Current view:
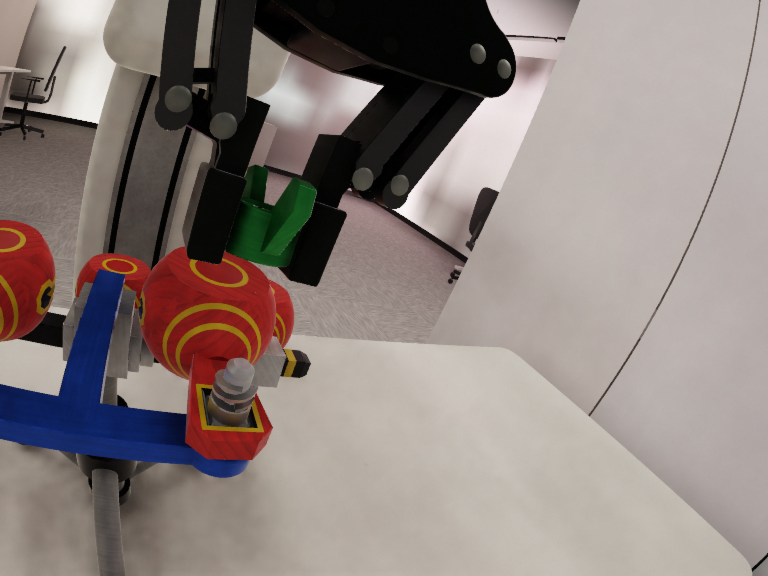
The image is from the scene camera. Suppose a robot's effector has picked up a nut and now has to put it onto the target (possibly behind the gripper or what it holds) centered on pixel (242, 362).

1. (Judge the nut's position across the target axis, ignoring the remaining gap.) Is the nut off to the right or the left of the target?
It's off to the left.
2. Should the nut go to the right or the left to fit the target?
It should go to the right.
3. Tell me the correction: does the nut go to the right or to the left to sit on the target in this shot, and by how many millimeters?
To the right, 4.8 millimeters
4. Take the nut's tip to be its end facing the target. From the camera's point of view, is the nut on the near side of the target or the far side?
The far side.
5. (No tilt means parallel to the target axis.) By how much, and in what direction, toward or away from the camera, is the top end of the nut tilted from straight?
8° away from the camera
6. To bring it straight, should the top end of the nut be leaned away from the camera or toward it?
Lean it 8 degrees toward the camera.
